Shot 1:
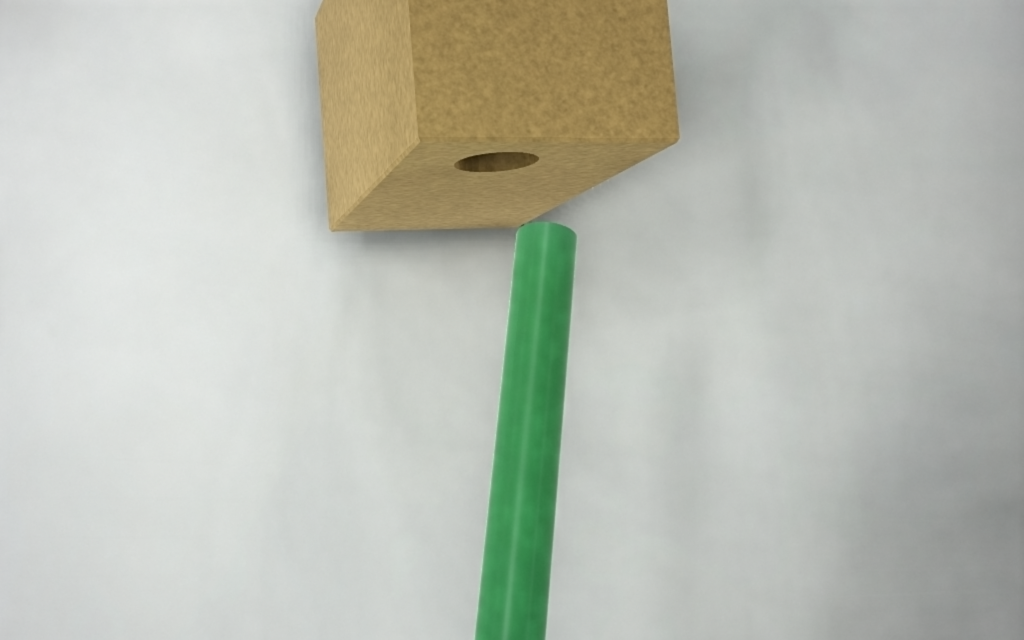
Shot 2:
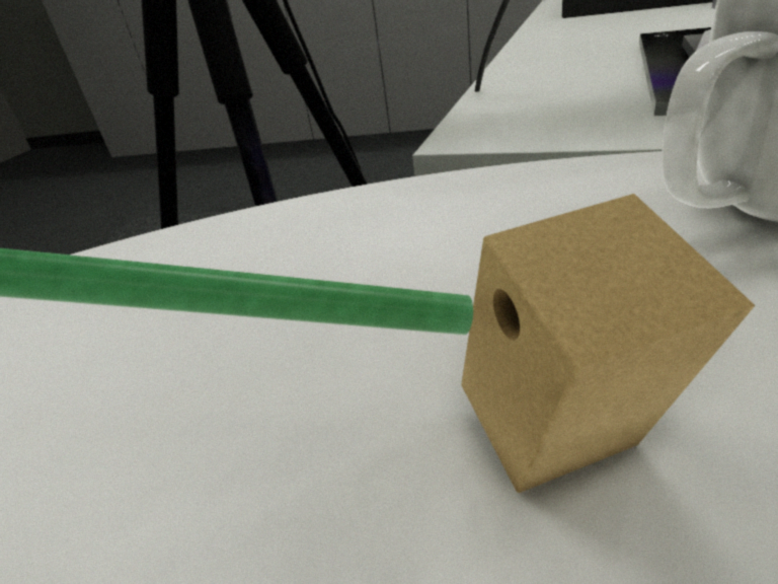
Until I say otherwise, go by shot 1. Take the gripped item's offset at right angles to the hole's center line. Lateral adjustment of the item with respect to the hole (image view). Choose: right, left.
Left
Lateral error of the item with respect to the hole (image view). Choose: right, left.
Right
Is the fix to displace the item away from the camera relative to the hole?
Yes
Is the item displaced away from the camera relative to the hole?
No
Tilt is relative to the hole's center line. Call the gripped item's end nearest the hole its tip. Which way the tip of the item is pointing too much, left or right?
It points too much to the right.
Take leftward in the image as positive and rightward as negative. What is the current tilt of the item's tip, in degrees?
-10°
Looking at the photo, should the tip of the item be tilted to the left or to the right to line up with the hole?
To the left.
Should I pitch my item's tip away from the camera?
No.
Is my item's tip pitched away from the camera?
Yes.
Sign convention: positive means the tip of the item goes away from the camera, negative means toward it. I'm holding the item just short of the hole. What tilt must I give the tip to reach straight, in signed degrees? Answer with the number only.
-19
